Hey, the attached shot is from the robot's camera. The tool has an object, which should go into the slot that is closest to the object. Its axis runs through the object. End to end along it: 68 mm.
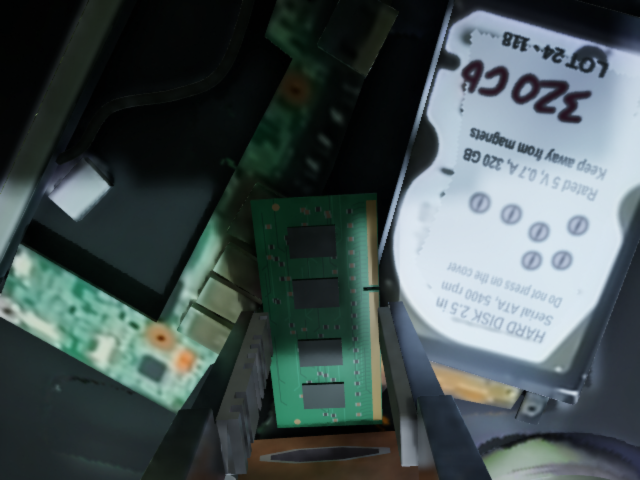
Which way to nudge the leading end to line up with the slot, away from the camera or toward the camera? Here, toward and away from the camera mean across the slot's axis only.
Toward
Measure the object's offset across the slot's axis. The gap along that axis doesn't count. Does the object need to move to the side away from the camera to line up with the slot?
No
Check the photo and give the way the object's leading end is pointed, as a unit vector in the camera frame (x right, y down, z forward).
[0.06, 0.93, 0.35]
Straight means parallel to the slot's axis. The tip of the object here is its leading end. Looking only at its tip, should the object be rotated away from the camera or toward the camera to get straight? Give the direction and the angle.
Away from the camera, 11.7°
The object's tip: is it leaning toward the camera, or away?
toward
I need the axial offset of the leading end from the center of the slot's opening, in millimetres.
6.1
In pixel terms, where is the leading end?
[329, 424]
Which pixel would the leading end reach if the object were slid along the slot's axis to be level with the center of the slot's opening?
[331, 438]
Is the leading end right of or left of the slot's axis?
Right
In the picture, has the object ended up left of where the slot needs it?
No
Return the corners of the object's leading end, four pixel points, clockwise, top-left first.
[277, 425], [382, 421], [382, 424], [277, 427]
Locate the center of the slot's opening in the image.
[324, 454]
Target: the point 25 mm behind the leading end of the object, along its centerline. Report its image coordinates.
[324, 350]
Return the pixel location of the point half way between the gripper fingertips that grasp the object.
[322, 328]
